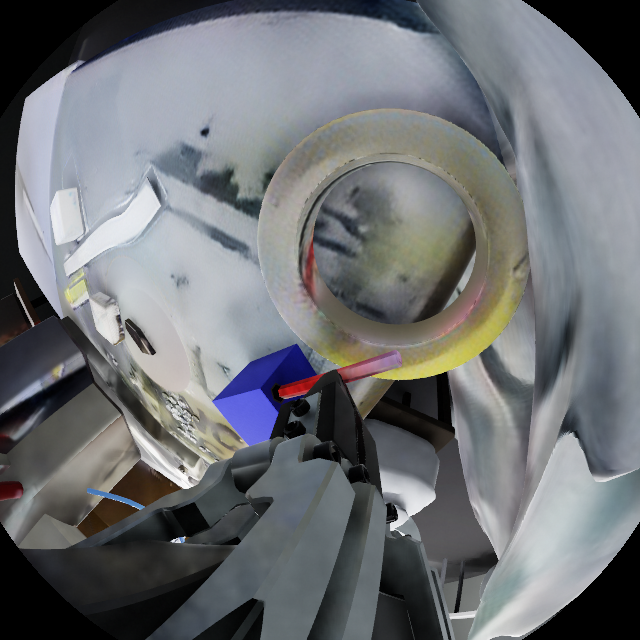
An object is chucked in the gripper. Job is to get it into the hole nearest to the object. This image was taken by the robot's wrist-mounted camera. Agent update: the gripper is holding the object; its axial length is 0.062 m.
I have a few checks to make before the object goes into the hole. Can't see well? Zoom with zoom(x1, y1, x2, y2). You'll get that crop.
zoom(230, 330, 330, 430)
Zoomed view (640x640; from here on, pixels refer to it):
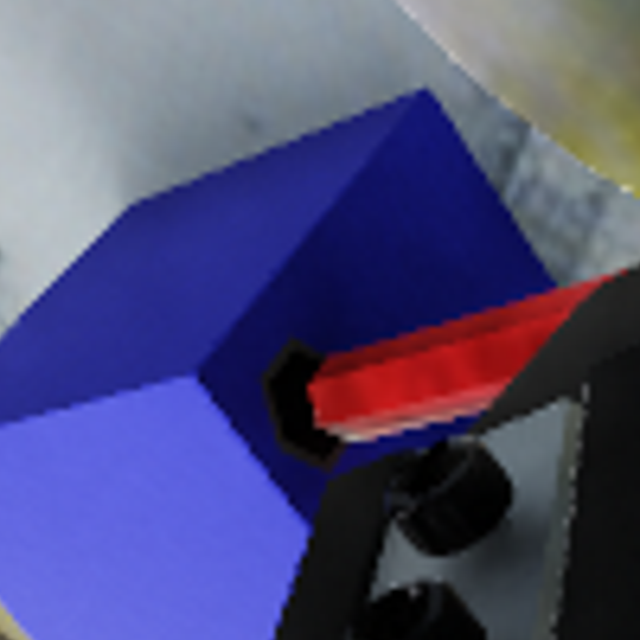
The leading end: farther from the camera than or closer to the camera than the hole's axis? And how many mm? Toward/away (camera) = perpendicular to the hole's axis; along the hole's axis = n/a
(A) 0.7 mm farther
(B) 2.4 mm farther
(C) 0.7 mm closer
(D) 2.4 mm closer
B
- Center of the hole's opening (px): (310, 404)
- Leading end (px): (333, 401)
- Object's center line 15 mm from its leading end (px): (479, 362)
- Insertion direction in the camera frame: [-0.80, 0.35, 0.48]
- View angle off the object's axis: 48 degrees
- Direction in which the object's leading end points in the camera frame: [-0.80, 0.35, 0.48]
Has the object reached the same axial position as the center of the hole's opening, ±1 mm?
Yes
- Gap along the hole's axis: 0.3 mm
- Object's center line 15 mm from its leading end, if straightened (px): (479, 362)
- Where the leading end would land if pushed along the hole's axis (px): (331, 401)
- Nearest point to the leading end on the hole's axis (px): (313, 404)
